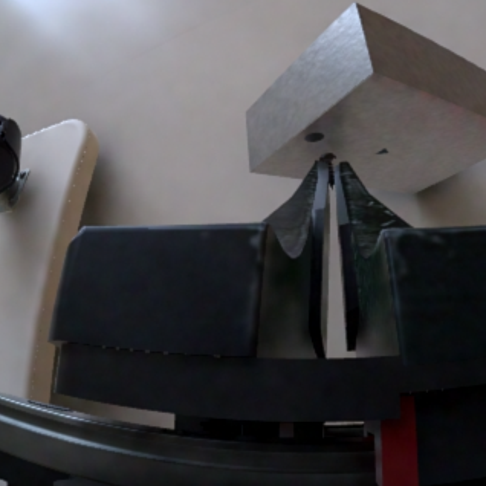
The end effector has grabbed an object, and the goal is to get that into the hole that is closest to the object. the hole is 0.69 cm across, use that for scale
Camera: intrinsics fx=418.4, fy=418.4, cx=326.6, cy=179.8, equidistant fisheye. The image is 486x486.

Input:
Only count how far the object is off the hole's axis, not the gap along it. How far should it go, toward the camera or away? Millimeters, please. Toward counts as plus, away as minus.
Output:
+8.0 mm
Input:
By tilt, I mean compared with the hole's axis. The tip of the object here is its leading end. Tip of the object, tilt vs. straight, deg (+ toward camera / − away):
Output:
12°
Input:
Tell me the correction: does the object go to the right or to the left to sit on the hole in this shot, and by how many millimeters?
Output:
To the left, 3.4 millimeters
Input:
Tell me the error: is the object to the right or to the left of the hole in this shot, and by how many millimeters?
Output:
To the right, 3.4 millimeters
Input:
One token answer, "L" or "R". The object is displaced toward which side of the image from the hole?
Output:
R
